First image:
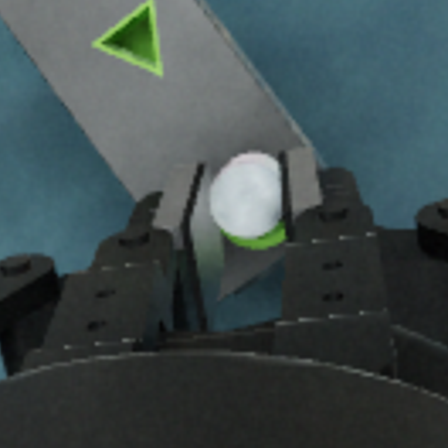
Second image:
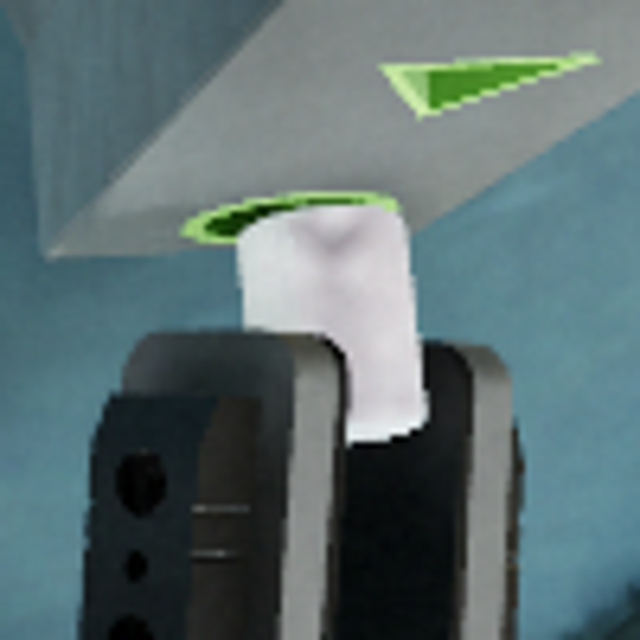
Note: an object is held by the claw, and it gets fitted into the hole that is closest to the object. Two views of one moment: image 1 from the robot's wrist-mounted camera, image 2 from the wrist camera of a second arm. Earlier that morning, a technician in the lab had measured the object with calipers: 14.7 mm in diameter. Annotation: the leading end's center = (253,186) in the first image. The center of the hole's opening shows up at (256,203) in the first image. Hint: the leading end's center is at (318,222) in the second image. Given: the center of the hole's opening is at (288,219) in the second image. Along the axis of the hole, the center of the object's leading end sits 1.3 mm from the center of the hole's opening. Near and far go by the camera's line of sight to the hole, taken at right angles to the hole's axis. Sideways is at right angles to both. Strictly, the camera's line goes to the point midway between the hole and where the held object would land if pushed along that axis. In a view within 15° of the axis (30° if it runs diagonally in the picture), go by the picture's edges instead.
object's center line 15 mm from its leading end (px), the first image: (248,196)
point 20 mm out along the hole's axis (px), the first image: (251,220)
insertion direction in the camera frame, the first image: [0.12, -0.05, 0.99]
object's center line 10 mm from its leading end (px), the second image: (329,321)
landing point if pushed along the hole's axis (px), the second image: (317,210)
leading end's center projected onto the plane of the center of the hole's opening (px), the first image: (254,186)

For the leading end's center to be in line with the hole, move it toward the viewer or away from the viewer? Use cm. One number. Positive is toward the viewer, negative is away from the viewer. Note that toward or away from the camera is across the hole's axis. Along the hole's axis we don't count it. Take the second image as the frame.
-0.3

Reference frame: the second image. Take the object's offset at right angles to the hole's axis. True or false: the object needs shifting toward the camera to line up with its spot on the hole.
False
